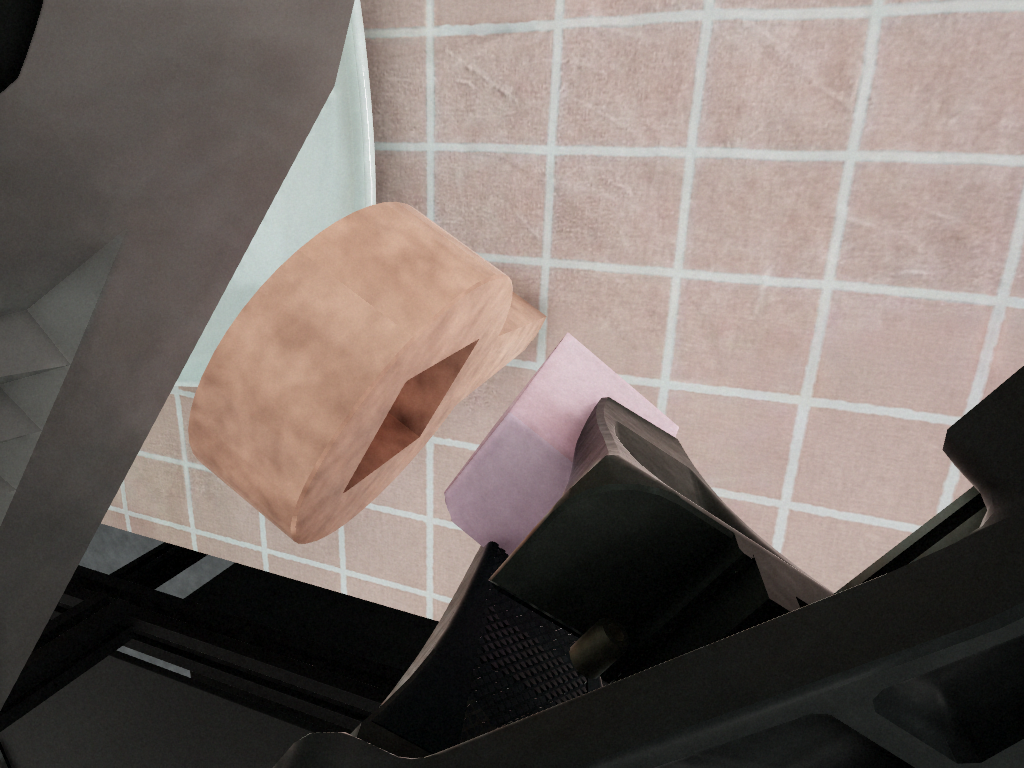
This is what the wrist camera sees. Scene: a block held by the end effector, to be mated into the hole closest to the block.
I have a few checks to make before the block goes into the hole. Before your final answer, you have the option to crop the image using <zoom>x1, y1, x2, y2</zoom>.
<zoom>180, 130, 710, 660</zoom>
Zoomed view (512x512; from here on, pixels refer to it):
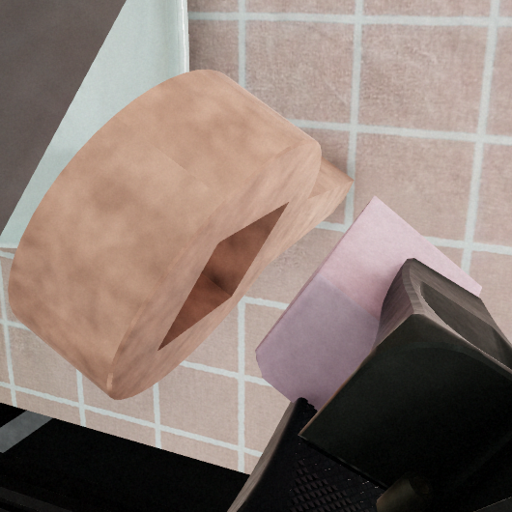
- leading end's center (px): (310, 277)
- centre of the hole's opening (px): (226, 272)
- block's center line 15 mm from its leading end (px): (361, 317)
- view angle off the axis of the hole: 77°
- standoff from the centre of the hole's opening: 20.2 mm
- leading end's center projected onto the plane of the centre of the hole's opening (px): (243, 225)
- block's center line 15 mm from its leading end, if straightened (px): (362, 316)
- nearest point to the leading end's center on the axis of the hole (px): (287, 320)
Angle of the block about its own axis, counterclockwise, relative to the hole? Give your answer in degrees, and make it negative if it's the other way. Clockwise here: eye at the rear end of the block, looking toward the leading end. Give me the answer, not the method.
10
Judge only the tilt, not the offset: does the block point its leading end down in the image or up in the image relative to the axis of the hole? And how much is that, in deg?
0°
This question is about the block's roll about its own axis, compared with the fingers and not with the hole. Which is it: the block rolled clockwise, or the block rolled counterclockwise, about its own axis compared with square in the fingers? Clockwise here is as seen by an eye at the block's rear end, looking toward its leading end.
counterclockwise
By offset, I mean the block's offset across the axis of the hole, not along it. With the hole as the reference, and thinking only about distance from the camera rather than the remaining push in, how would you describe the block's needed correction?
Further from the camera
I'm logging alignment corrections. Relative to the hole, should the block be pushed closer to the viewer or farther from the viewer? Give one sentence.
It should be pushed farther from the viewer.
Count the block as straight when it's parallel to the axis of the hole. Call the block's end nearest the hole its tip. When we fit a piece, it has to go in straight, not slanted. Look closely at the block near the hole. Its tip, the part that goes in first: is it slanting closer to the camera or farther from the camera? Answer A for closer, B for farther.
A
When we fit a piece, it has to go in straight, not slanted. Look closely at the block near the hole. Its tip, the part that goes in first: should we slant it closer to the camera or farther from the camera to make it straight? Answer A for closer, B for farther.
B
